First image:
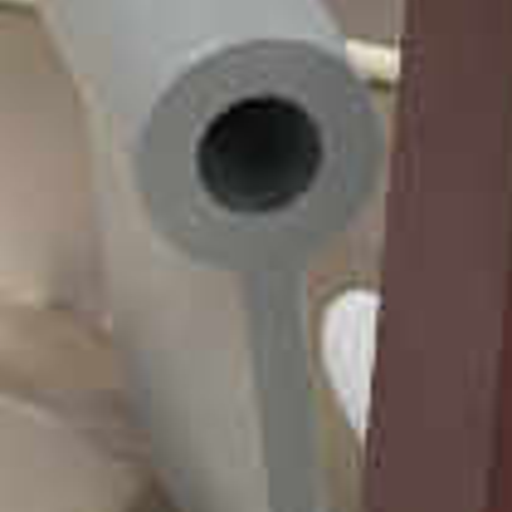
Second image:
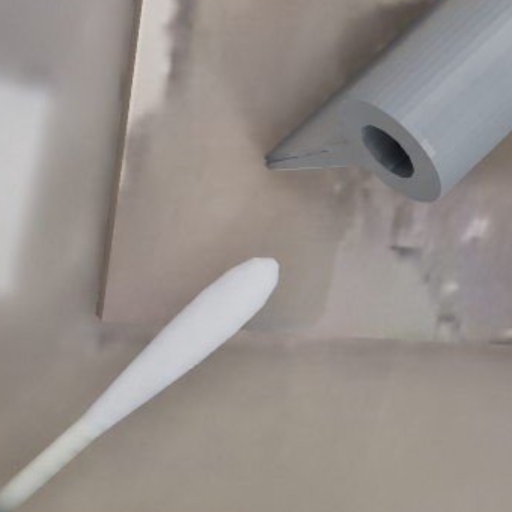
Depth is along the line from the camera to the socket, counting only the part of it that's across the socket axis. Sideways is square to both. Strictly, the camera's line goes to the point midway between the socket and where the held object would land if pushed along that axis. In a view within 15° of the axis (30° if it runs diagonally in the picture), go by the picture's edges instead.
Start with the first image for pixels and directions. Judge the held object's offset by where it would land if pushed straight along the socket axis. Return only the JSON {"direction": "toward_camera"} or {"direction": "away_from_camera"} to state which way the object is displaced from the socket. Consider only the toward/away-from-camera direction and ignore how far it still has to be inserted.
{"direction": "away_from_camera"}
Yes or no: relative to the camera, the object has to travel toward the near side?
Yes
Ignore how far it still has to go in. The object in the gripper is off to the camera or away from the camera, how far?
Away from the camera, 2 mm.
